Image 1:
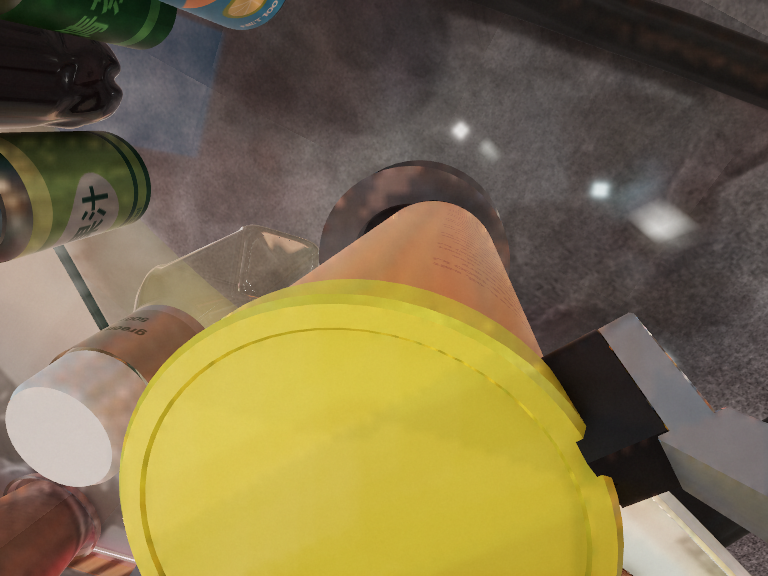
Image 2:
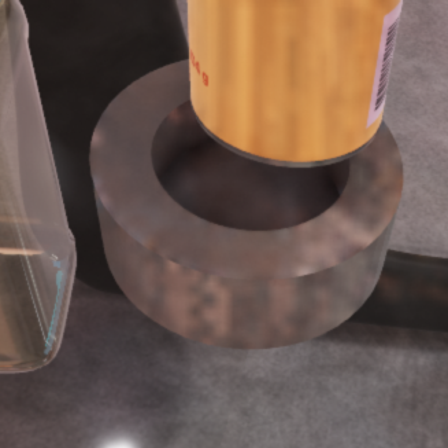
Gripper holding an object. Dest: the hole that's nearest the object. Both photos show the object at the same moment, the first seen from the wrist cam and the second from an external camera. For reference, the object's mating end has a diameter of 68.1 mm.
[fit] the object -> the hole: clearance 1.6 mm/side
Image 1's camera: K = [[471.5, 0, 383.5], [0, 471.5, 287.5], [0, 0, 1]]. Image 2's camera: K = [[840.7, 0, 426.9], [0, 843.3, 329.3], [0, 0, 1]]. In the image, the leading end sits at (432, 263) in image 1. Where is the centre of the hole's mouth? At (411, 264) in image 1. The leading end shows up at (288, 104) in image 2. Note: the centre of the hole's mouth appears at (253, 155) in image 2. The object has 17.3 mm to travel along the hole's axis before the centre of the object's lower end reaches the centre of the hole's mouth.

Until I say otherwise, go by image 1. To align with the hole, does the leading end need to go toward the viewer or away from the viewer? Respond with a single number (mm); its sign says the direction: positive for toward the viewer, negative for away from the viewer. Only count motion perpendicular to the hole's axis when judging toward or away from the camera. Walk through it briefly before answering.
Image 1: leading end at (432, 263), hole at (411, 264)
Image 2: leading end at (288, 104), hole at (253, 155)
Let g be the gap along the axis, d the offset away from image 1's camera, and s the offset to the right in image 1
s ≈ 11.2 mm
In image 1 it looks -4.8 mm out along the axis: 0.3 g + 0.95 d - 0.06 s = -4.8
In image 2 it looks 18.9 mm out along the axis: 0.7 g - 0.71 d - 0.02 s = 18.9
Solving: g = 17.4 mm, d = -9.8 mm
Answer: -9.8
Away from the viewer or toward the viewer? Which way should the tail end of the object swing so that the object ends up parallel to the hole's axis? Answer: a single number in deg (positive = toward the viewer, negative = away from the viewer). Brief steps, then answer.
If it were straight, the object would be seen about 17° from end-on
It's seen about 12° from end-on
Its tail end leans 17 - 12 = 5° toward the viewer, so its leading end points away from the viewer
Answer: -5
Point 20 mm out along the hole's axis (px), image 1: (406, 274)
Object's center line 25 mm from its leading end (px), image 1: (429, 273)
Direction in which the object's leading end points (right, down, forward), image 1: [0.16, -0.24, 0.96]
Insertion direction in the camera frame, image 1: [0.17, -0.32, 0.93]
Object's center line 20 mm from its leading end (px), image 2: (291, 56)
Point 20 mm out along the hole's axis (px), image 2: (255, 114)
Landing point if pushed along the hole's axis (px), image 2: (285, 140)
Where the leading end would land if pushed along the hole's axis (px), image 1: (434, 255)
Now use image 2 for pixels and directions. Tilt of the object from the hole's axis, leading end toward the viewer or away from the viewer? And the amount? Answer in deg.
5 deg toward
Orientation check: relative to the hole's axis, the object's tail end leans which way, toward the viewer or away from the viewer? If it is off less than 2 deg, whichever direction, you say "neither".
Away
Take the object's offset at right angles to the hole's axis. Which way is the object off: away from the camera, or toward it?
away
